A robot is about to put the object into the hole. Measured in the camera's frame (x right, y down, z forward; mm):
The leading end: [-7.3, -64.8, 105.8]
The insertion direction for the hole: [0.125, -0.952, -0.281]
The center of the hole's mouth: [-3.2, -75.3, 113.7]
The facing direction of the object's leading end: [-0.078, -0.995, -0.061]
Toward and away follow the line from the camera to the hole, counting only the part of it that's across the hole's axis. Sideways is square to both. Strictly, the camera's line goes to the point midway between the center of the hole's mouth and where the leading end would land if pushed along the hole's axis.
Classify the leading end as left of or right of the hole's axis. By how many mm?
Left, 3.9 mm
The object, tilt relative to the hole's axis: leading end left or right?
Left
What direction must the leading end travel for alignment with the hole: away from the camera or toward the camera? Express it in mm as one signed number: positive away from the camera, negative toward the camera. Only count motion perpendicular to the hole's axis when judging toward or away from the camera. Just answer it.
10.3
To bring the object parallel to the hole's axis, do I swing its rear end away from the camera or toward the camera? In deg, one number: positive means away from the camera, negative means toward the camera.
14
